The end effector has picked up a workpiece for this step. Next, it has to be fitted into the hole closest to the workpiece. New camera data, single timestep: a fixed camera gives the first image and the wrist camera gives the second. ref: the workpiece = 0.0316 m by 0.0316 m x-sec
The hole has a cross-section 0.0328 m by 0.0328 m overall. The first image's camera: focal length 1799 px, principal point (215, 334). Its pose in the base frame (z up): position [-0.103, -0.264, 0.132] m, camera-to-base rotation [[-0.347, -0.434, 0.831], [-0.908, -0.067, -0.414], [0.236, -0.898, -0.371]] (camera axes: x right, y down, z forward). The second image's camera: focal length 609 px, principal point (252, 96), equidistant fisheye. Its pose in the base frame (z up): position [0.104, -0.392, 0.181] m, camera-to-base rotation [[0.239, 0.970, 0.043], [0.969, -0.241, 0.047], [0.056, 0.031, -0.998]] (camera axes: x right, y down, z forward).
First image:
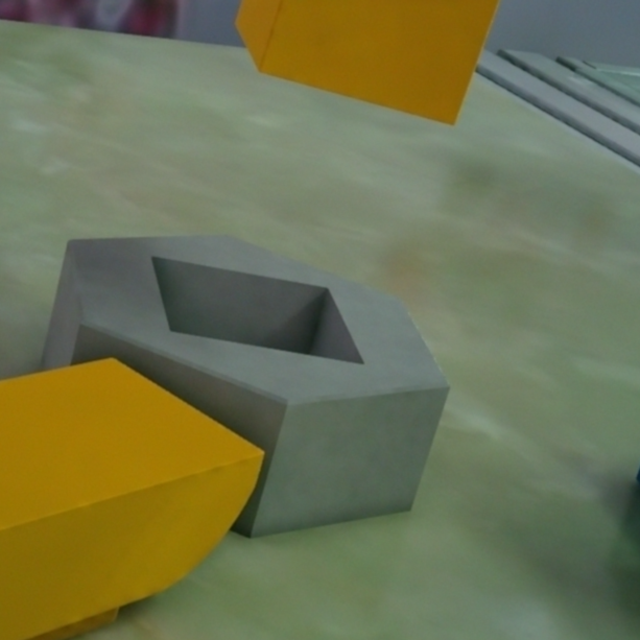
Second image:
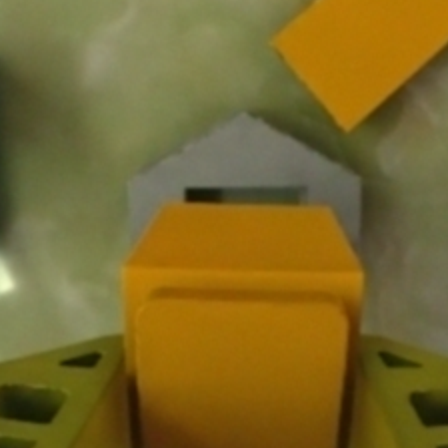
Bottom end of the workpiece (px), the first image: (340, 73)
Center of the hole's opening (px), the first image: (253, 308)
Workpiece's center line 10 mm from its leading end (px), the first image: (360, 12)
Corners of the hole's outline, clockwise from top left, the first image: (150, 255), (328, 287), (365, 364), (170, 331)
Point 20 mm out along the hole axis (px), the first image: (283, 198)
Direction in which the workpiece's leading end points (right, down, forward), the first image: [-0.29, 0.89, 0.34]
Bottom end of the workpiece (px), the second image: (244, 283)
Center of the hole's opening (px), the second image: (246, 247)
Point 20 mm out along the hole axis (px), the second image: (250, 270)
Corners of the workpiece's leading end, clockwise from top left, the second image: (163, 201), (329, 206), (321, 355), (165, 351)
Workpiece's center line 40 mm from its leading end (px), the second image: (240, 384)
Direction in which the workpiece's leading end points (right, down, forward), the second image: [0.00, -0.05, 1.00]
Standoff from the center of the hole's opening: 43.8 mm
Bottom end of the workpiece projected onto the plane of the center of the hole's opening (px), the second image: (237, 228)
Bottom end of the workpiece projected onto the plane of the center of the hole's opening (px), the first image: (271, 322)
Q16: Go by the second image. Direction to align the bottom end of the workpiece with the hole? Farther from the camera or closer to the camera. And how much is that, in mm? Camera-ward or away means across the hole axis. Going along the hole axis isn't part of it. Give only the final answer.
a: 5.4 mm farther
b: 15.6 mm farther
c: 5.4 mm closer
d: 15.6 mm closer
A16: a
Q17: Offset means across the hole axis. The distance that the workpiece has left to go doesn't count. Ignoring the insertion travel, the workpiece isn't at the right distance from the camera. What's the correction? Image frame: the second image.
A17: Move it farther from the camera.
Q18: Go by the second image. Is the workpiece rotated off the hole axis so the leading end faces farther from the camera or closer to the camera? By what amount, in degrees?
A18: 0°
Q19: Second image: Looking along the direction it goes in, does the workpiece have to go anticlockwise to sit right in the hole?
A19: Yes
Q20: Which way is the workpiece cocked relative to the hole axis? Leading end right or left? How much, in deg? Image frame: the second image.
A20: Right, 3°
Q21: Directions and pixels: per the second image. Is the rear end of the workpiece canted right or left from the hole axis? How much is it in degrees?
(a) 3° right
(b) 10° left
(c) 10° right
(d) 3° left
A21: d
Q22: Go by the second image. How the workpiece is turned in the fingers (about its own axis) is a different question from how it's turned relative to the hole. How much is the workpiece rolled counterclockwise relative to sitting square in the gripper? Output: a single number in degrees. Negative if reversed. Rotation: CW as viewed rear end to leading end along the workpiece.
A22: -1
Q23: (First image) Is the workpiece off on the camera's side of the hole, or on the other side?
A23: the camera's side
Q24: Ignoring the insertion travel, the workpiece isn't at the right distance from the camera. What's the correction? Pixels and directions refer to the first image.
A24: Move it farther from the camera.
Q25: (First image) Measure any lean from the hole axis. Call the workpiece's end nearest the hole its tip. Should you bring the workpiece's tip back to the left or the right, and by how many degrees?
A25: The right, 3°
